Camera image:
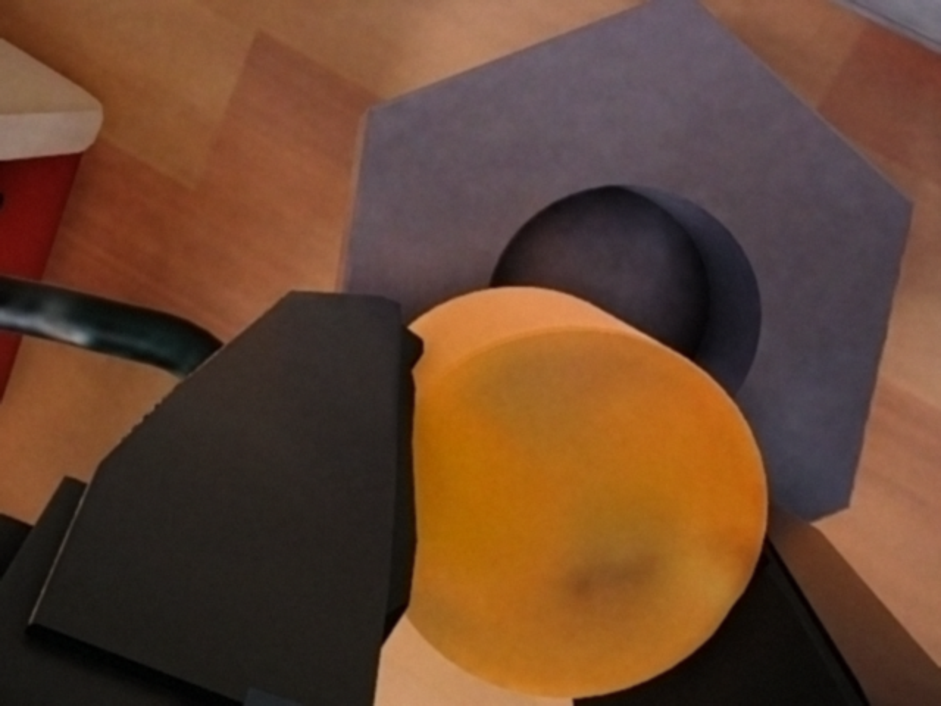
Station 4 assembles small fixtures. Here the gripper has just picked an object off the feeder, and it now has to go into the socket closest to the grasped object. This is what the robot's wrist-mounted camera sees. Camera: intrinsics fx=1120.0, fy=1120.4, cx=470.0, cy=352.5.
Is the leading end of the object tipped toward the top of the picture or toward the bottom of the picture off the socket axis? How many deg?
up, 1°

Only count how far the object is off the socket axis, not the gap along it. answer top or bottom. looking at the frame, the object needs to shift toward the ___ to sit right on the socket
top

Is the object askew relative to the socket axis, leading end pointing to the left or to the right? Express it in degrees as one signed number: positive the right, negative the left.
0

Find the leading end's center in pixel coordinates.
(515, 429)

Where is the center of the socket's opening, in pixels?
(625, 320)

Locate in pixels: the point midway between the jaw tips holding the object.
(504, 492)

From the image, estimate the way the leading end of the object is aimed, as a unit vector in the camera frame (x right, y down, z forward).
[-0.13, -0.18, 0.98]
